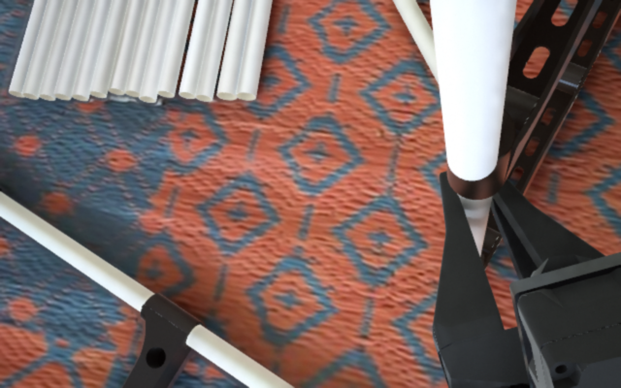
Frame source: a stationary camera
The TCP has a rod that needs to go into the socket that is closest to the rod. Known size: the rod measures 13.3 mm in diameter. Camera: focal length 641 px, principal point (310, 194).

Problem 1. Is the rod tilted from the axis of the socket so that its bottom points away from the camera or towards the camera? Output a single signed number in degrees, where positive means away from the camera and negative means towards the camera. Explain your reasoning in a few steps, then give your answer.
Bottom at (472, 157)
50 mm back along its center line: (472, 77)
If it were straight, that would be at (478, 72)
The difference has a component of 4.6 px towards the camera
At about 4.55 px/mm, that's 4.6 / 4.55 = 1.0 mm
Its upper end leans asin(1.0 / 50) = 1° that way, so its bottom points away from the camera
=> 1
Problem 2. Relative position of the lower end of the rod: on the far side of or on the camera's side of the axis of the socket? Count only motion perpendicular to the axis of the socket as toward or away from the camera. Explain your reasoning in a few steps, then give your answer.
Bottom at (472, 157), socket at (480, 132)
Gap along the axis ≈ 6.4 mm
Pushed straight in, it lands at (471, 165)
Its miss has a component of 33.3 px towards the camera
Scale that way ≈ 3.31 px/mm
Offset = 33.3 / 3.31 = 10.1 mm
=> Camera's side
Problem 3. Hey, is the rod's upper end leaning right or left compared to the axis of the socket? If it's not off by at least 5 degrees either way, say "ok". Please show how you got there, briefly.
Bottom at (472, 157)
50 mm back along its center line: (472, 77)
If it were straight, that would be at (478, 72)
The difference has a component of 5.5 px left
At about 5.14 px/mm, that's 5.5 / 5.14 = 1.1 mm
Its upper end leans asin(1.1 / 50) = 1° that way, so its bottom points right
=> ok
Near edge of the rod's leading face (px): (470, 180)
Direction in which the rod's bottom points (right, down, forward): [0.23, 0.27, 0.93]
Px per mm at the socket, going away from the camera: 3.3
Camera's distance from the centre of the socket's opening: 19.0 cm
